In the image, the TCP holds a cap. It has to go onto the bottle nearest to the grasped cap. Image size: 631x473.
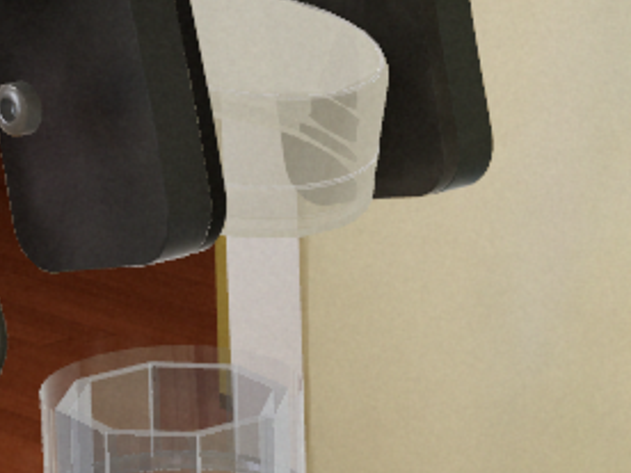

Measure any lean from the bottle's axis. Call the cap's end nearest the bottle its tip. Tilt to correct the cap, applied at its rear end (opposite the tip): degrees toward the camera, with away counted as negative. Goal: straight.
-10°
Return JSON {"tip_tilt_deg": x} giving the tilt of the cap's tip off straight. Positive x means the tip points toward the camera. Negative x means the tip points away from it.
{"tip_tilt_deg": -10}
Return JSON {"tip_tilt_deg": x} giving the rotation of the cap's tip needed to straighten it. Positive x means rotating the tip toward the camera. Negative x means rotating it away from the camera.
{"tip_tilt_deg": 10}
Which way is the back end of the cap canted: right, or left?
It's canted right.
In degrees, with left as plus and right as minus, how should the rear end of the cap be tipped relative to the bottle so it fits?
+9°
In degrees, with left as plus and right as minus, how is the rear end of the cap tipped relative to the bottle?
-9°
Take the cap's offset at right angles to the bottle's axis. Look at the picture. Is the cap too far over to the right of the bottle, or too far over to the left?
right
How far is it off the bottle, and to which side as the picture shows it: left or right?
6 mm to the right
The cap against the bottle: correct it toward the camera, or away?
toward the camera
